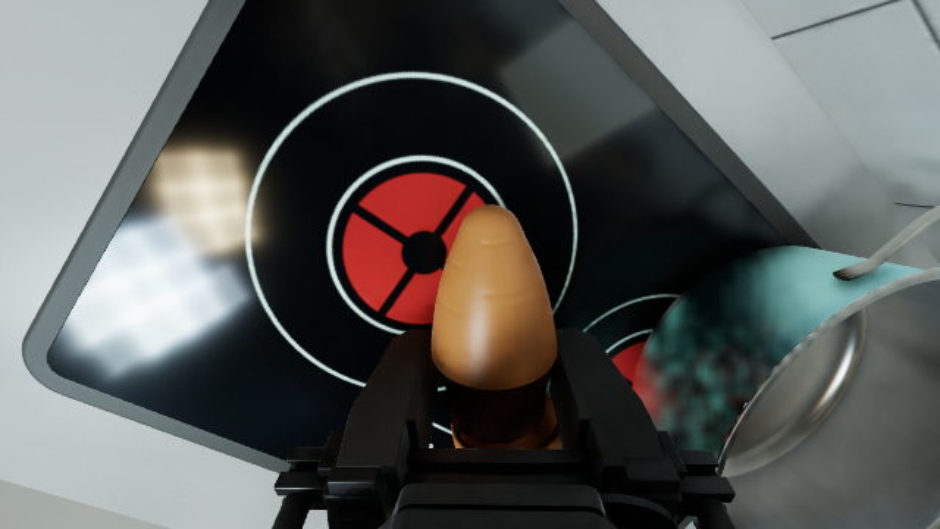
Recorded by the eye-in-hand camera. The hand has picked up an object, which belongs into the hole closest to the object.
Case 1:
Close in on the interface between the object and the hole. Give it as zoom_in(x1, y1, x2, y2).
zoom_in(210, 99, 640, 529)
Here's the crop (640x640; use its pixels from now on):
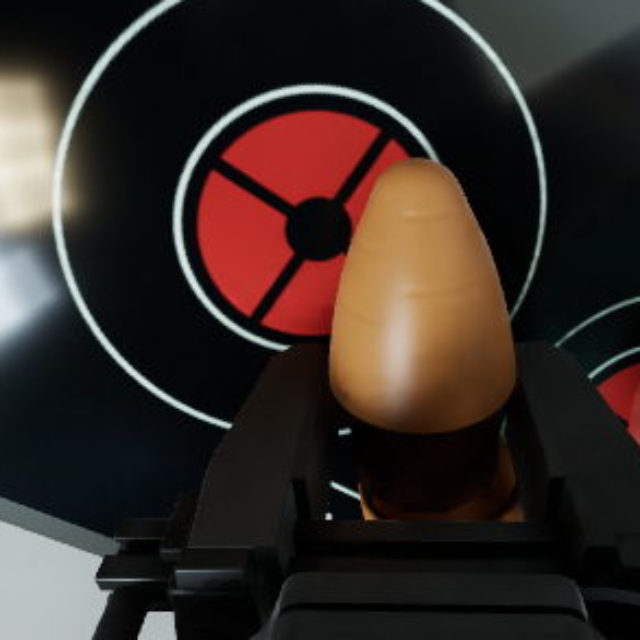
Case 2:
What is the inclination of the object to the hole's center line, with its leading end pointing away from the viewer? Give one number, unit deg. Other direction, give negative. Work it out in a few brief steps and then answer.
If it were straight, the object would be seen about 51° from end-on
It's seen about 47° from end-on
Its rear end leans 51 - 47 = 4° toward the viewer, so its leading end points away from the viewer
So: 4
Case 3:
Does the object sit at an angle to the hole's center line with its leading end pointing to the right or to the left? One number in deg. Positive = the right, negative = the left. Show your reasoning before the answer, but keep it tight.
Leading end at [425, 455]
50 mm back along its center line: [419, 246]
If it were straight, that would be at [387, 243]
The difference has a component of 30.0 px to the right
At about 5.25 px/mm, that's 30.0 / 5.25 = 5.7 mm
Its rear end leans asin(5.7 / 50) = 7° that way, so its leading end points to the left
So: -7
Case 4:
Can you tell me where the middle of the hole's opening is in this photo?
[440, 470]
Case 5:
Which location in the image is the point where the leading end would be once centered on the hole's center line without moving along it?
[437, 453]
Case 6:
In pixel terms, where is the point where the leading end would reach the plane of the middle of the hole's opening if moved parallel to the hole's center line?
[428, 472]
